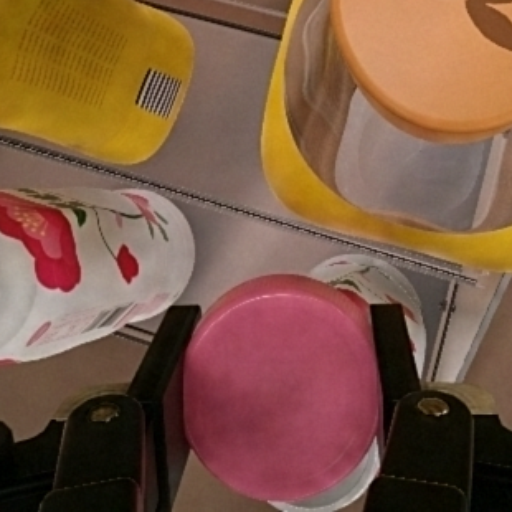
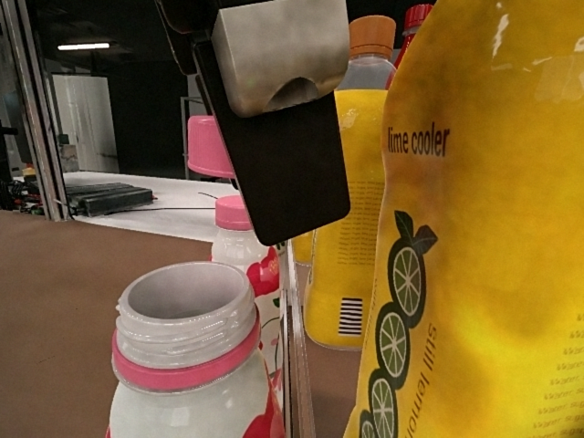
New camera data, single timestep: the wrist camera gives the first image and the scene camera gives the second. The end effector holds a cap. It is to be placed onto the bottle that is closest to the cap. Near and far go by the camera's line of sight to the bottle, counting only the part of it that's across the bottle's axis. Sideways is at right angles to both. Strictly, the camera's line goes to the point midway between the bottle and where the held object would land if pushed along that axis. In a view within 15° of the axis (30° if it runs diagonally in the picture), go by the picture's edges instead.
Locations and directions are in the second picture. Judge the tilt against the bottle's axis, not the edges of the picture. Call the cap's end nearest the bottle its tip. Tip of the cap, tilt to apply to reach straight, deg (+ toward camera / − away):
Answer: 6°
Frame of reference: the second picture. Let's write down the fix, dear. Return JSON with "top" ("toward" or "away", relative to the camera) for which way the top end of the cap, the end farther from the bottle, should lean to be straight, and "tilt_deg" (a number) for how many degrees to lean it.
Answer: {"top": "away", "tilt_deg": 6}
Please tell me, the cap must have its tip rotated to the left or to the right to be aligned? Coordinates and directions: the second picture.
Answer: To the left.
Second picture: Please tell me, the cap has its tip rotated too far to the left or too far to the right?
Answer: Too far to the right.
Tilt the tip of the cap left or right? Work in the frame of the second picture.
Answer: Left
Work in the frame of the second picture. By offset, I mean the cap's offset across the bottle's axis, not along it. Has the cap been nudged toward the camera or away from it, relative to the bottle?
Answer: Away from it
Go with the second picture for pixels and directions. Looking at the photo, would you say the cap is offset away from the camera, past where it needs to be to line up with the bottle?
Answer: Yes
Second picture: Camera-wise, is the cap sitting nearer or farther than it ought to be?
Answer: farther
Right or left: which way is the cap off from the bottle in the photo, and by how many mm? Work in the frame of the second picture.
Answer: Right, 22.1 mm
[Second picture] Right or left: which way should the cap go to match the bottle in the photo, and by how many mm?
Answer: Left, 22.1 mm
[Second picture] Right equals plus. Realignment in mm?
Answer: -22.1 mm
